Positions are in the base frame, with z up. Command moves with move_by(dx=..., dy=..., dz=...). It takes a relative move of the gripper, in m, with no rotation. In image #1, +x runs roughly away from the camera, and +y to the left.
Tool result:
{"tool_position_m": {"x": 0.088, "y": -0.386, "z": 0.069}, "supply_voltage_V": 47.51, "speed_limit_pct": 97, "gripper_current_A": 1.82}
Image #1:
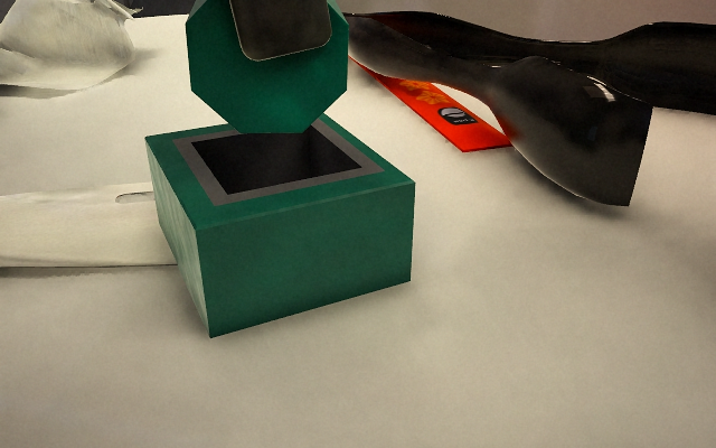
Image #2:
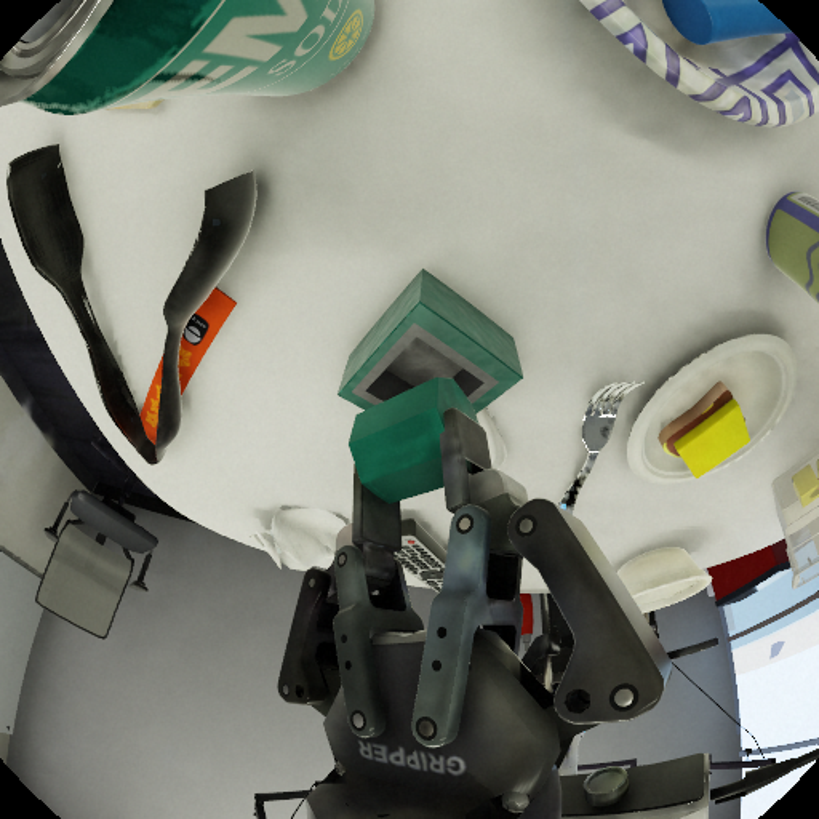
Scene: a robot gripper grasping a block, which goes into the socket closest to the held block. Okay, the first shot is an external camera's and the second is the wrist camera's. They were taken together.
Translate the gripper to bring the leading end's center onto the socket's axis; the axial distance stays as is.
move_by(dx=0.000, dy=0.000, dz=0.000)
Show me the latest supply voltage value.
47.51 V
